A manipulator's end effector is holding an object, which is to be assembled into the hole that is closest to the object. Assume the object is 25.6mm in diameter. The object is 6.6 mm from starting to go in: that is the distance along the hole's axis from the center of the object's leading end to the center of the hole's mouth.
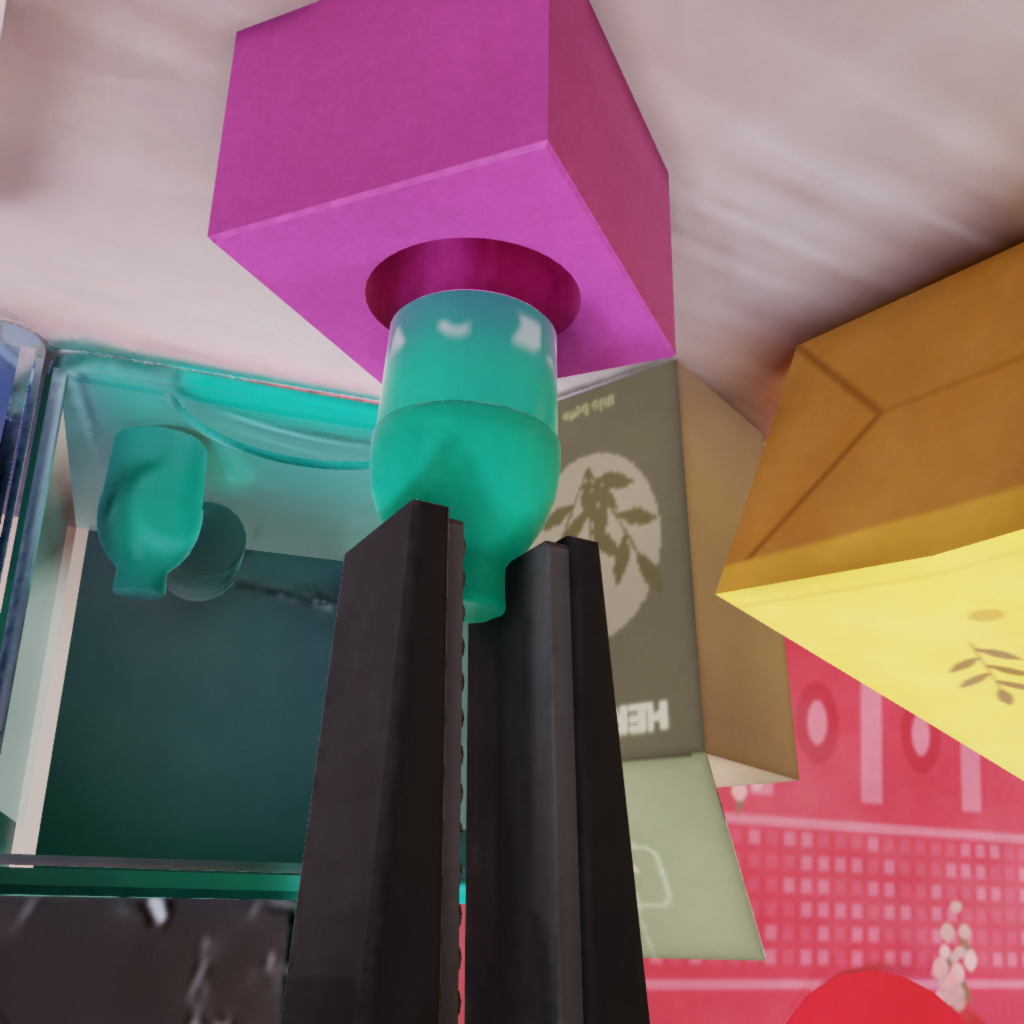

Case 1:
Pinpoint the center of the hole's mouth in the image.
(473, 301)
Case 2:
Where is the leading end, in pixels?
(473, 331)
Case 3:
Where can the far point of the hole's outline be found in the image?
(471, 354)
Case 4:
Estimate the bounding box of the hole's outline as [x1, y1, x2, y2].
[365, 237, 580, 354]
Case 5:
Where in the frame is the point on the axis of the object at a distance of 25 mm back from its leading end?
(463, 495)
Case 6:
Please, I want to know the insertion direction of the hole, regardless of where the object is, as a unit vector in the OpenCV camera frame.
[0.02, -0.94, 0.35]
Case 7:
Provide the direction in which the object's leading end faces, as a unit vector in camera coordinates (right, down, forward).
[0.04, -0.94, 0.35]
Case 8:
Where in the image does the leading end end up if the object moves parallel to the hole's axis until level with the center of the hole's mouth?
(475, 291)
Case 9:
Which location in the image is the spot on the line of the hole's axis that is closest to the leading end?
(471, 341)
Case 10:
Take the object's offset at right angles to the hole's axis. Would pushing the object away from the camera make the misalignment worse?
No
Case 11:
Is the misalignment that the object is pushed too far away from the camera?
No
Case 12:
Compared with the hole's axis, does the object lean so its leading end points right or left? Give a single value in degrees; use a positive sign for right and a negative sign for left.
1.4
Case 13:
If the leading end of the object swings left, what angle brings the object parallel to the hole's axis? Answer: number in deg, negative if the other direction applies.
1.4
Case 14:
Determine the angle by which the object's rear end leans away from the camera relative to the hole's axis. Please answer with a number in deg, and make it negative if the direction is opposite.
0.2
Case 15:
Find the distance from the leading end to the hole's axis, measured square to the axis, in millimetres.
2.8 mm
